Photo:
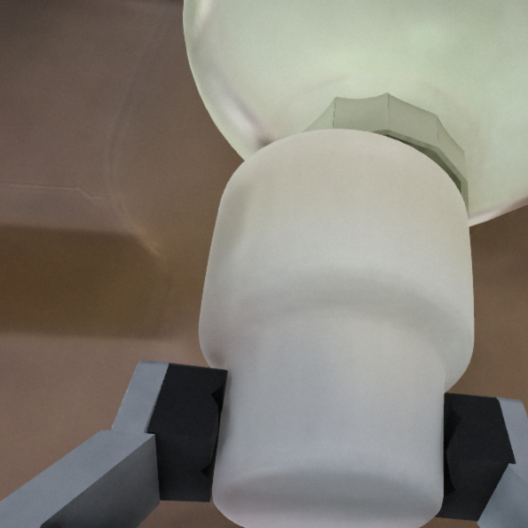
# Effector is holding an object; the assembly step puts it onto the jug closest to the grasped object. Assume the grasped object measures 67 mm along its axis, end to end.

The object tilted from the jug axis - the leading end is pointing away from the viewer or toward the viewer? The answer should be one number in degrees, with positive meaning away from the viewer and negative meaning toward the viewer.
1

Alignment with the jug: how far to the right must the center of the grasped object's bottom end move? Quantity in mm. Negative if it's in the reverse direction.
7.4

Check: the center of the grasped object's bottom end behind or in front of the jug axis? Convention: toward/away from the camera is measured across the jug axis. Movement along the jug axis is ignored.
in front

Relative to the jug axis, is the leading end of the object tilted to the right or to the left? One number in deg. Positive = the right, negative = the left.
0
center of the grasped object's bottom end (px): [345, 230]
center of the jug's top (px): [375, 209]
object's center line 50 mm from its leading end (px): [333, 419]
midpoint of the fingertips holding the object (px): [335, 398]
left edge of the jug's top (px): [279, 204]
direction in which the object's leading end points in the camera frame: [0.00, -0.80, 0.59]
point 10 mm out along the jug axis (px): [375, 236]
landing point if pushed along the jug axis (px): [349, 177]
